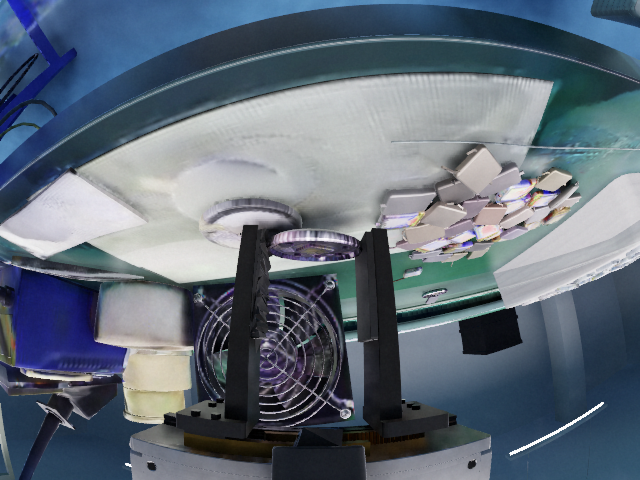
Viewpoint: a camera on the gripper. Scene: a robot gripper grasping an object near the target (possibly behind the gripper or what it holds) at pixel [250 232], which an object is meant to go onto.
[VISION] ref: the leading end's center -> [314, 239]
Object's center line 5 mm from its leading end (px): [314, 249]
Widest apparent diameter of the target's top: 103 px
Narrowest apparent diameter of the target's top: 44 px
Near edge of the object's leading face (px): [318, 225]
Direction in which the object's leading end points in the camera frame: [0.02, -0.96, 0.26]
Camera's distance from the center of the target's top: 13.5 cm
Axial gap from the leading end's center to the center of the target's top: 7.6 mm
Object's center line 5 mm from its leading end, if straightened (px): [315, 249]
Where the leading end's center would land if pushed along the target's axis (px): [312, 224]
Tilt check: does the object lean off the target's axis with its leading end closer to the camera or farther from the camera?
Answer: Closer
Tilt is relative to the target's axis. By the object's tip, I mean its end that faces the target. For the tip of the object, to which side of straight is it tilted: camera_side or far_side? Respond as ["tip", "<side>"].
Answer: ["tip", "camera_side"]
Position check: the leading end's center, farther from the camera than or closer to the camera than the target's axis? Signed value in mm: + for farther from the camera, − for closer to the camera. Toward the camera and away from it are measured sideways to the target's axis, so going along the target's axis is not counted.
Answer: -4.3
